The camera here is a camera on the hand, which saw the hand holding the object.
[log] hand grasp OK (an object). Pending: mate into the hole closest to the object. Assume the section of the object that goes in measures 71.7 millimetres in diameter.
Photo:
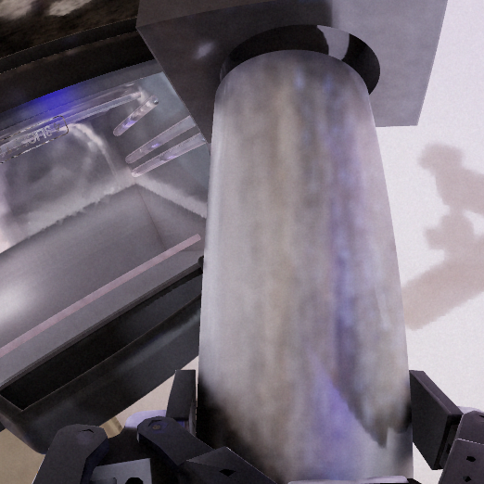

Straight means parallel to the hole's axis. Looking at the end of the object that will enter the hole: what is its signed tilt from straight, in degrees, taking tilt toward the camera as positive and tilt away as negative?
-5°

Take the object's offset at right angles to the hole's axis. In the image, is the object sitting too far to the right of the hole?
No

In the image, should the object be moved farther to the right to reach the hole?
Yes

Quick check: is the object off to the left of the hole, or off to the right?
It's off to the left.

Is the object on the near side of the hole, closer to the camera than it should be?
No

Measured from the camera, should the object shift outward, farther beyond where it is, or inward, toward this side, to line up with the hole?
Inward
